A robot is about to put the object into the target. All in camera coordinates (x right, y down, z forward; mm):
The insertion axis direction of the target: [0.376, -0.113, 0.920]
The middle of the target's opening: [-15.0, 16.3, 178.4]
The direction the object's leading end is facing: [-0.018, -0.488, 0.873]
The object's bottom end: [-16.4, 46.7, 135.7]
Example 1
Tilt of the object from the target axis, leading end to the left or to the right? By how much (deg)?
Left, 21°
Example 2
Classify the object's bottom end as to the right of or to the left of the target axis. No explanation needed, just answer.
Right
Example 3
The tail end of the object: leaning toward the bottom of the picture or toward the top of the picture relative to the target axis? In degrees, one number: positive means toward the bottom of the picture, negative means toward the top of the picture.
22
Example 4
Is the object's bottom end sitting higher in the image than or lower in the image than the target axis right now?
Lower
